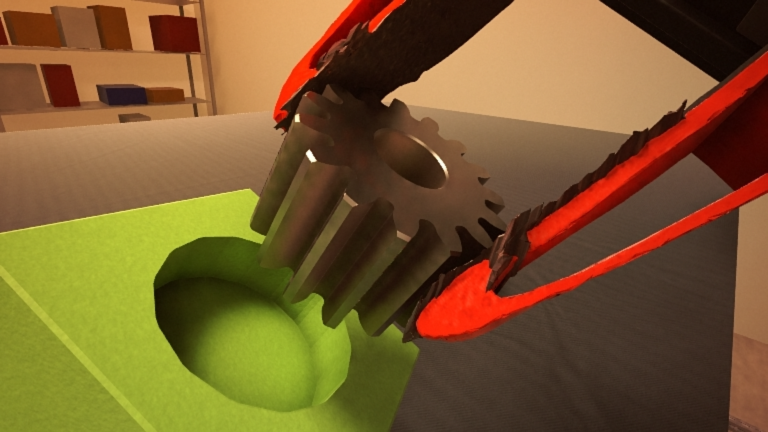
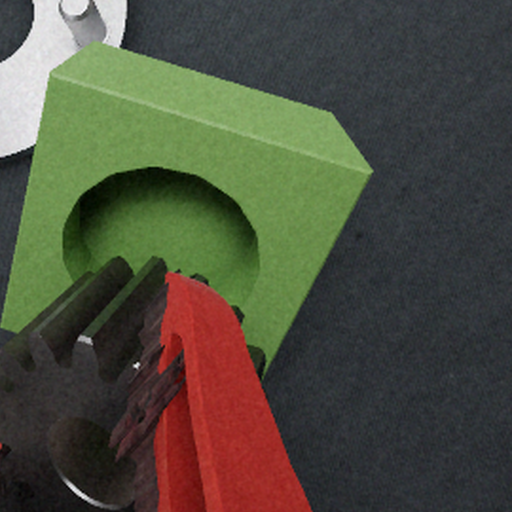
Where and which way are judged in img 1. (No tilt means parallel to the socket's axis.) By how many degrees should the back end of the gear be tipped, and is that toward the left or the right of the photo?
4°, toward the right.

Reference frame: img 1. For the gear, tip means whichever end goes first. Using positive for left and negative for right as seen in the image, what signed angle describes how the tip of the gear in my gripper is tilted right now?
-4°

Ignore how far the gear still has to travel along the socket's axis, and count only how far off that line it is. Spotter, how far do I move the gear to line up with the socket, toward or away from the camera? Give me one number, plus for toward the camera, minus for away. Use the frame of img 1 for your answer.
+4 mm

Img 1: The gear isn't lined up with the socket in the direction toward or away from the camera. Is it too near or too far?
Too far

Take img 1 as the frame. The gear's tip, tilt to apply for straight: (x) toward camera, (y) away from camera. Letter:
x

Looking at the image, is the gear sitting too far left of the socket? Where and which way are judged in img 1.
No

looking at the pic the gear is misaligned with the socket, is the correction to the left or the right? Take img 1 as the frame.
to the left

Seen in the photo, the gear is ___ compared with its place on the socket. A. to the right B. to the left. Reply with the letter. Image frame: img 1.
A
